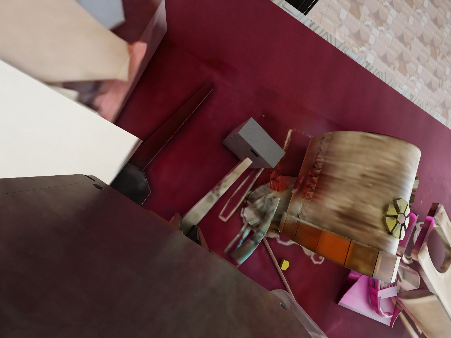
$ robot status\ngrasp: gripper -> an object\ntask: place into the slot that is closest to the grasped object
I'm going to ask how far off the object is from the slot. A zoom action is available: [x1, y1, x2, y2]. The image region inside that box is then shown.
[200, 110, 300, 210]
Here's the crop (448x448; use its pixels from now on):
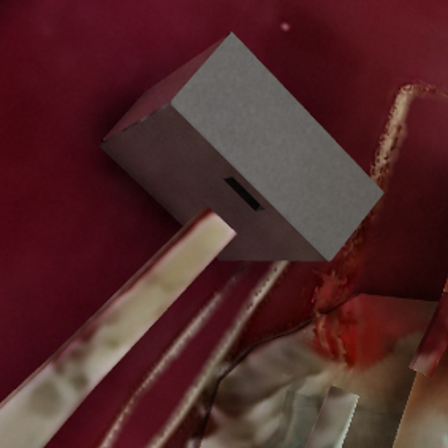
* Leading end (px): [221, 219]
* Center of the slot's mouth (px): [244, 194]
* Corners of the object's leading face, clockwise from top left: [205, 204], [209, 206], [237, 233], [232, 230]
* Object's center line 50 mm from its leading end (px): [67, 379]
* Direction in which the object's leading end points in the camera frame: [0.68, -0.73, -0.08]
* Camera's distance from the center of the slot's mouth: 16.7 cm
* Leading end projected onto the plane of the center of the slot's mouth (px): [244, 190]
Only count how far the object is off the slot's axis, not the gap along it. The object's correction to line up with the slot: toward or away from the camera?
Away
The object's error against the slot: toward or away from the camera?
Toward
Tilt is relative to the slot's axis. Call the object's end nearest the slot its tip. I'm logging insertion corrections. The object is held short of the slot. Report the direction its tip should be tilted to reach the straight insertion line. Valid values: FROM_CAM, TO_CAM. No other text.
FROM_CAM
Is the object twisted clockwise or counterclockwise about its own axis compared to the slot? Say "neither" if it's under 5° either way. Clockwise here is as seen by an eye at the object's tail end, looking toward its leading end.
neither
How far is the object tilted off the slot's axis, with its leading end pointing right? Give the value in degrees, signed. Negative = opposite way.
4
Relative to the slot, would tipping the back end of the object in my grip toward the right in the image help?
Yes
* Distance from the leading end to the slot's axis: 1.8 mm
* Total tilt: 15°
